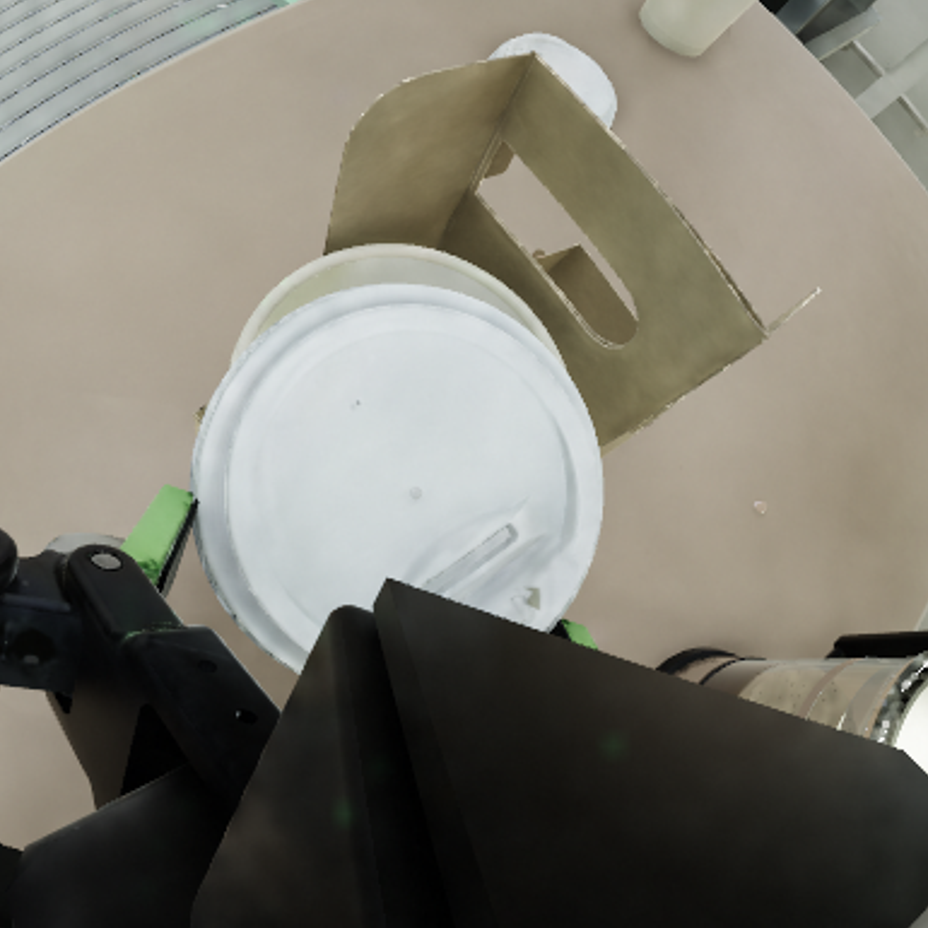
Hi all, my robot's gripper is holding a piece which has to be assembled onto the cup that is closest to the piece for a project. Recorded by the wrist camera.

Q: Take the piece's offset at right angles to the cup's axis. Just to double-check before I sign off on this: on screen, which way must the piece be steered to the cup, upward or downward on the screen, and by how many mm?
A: Upward, 25 mm

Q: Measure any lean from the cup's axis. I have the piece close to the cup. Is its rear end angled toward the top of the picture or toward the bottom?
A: Bottom

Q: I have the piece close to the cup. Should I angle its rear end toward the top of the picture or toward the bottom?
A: Top

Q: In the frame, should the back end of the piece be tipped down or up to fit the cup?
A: up

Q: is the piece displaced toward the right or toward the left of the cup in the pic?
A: toward the left

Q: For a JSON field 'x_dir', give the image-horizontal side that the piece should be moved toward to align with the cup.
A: right

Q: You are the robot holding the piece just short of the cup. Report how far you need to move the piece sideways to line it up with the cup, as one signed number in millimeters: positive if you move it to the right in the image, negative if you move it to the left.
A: +4 mm
